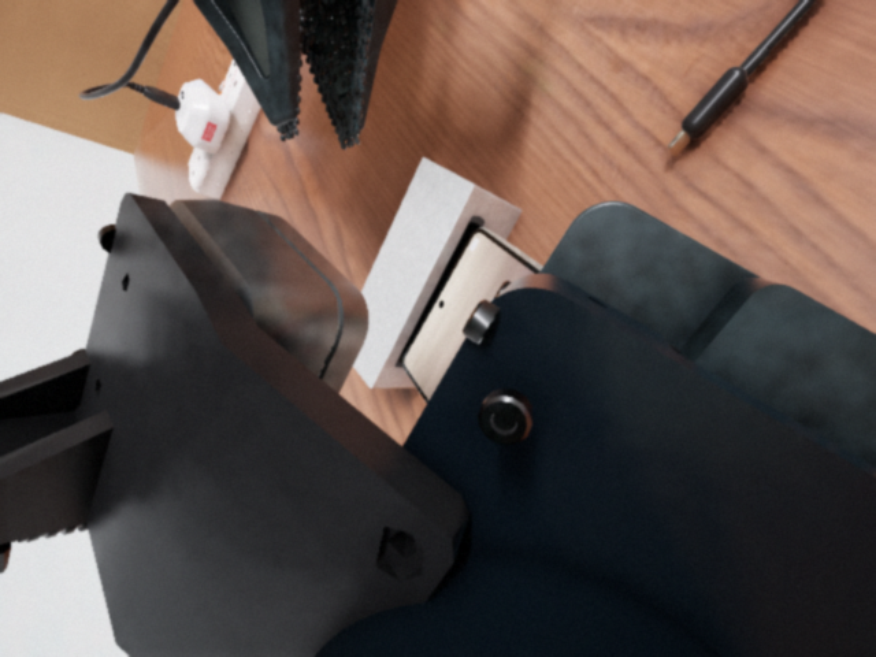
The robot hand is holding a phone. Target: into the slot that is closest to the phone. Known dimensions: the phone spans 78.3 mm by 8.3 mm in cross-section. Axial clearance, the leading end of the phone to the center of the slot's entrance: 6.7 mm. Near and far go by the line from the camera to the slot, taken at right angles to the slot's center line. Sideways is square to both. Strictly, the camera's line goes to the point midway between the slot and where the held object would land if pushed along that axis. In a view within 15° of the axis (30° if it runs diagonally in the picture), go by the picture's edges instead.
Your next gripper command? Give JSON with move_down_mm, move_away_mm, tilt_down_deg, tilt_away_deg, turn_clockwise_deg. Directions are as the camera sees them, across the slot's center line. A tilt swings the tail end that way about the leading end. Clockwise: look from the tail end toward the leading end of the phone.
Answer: {"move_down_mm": 0.4, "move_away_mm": 5.0, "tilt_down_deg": -5, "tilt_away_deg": 7, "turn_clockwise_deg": 0}
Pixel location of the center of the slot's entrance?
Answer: (438, 296)
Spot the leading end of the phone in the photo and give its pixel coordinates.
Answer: (441, 298)
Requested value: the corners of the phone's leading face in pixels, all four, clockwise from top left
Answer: (474, 226), (487, 232), (413, 360), (400, 358)
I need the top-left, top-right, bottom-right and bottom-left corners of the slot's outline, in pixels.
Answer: (469, 221), (482, 226), (410, 362), (397, 362)
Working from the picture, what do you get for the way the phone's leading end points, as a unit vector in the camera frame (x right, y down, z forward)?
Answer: [-0.47, -0.56, 0.69]
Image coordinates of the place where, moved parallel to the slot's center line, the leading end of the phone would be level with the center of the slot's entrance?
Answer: (433, 291)
